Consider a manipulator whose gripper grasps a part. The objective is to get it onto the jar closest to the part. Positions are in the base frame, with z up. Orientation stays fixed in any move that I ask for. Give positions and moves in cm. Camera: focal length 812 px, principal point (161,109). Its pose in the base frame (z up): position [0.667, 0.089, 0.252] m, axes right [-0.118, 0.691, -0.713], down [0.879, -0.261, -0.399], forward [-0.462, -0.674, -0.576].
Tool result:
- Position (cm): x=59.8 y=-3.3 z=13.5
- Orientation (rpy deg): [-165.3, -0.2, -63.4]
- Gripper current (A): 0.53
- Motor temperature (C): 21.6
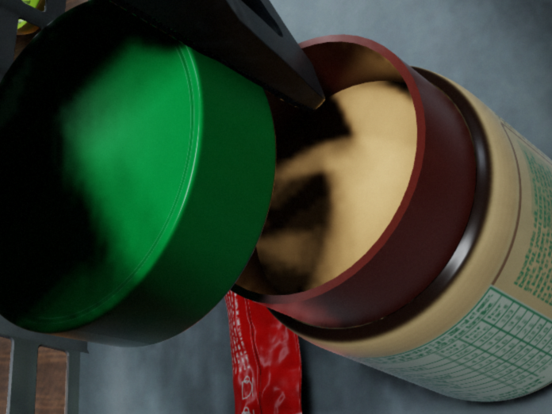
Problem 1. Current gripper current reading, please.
0.53 A

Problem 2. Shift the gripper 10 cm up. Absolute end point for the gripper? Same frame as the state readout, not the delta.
x=59.8 y=-3.3 z=23.5
